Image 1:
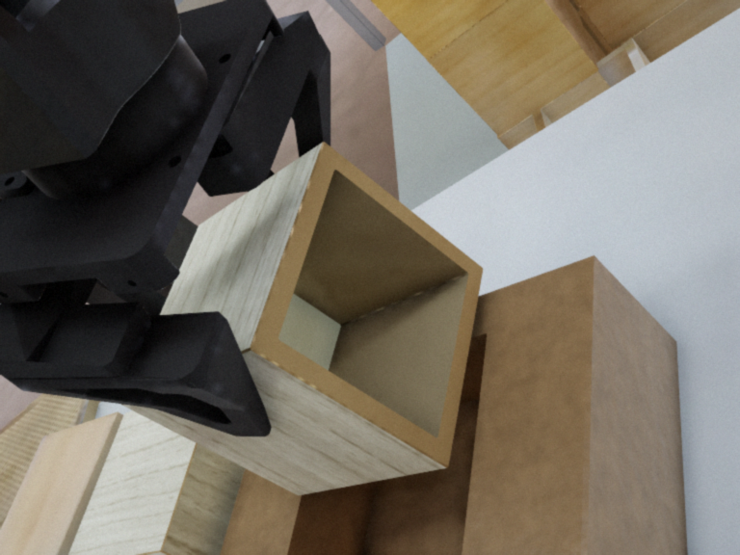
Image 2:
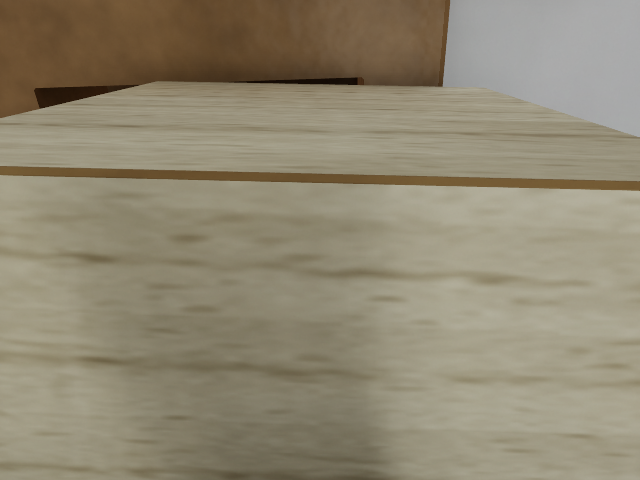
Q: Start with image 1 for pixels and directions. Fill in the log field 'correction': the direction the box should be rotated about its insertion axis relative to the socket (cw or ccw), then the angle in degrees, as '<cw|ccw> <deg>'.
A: ccw 3
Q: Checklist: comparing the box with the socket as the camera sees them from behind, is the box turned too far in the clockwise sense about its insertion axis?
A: Yes
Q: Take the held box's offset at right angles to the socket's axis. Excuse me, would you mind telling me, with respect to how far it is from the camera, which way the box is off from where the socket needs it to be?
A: Too far from the camera
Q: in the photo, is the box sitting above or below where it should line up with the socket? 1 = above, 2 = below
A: 1
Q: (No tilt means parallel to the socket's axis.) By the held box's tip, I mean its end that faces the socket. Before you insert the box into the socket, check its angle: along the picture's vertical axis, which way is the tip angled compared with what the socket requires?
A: Up
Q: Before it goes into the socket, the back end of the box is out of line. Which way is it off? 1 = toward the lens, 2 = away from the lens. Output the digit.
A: 2
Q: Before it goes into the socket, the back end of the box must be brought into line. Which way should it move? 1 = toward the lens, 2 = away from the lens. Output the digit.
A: 1
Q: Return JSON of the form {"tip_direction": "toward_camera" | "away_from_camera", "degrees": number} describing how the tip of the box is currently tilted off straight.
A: {"tip_direction": "toward_camera", "degrees": 4}
